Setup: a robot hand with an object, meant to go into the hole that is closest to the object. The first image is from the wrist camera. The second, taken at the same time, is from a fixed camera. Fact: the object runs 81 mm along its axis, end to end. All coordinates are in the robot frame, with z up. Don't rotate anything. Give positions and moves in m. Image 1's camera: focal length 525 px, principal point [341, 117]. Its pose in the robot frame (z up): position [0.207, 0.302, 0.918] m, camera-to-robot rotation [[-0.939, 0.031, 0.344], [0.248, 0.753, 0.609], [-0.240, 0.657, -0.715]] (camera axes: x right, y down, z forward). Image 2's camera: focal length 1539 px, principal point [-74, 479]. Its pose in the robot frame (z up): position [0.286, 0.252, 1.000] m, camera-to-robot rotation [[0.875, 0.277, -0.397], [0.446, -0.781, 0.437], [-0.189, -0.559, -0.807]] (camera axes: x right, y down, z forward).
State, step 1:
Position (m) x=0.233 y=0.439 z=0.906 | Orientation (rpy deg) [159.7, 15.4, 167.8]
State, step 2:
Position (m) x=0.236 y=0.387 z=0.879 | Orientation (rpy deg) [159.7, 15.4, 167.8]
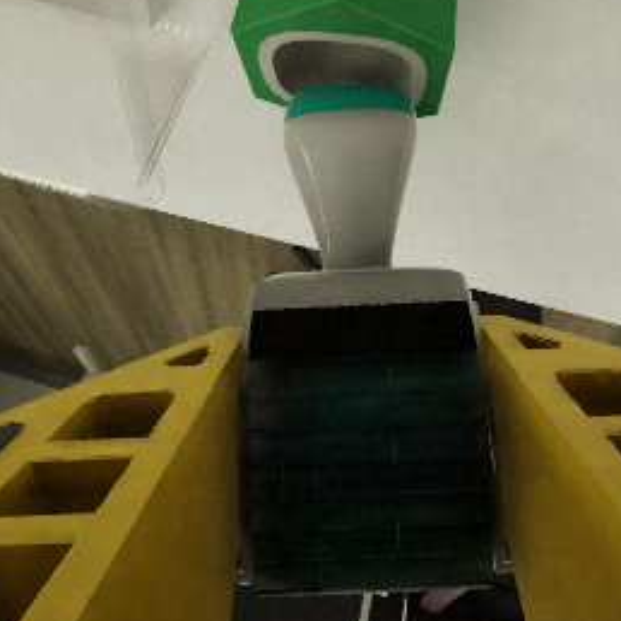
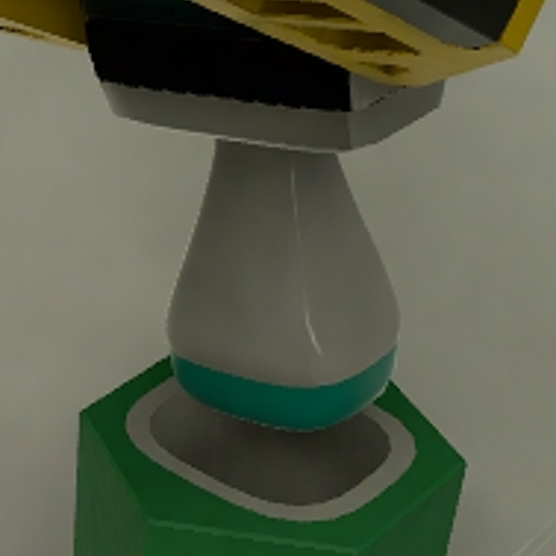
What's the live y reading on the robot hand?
0.387
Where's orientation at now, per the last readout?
[159.7, 15.4, 167.8]
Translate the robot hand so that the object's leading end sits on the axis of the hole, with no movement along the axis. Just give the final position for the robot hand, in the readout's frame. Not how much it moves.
x=0.236 y=0.382 z=0.881
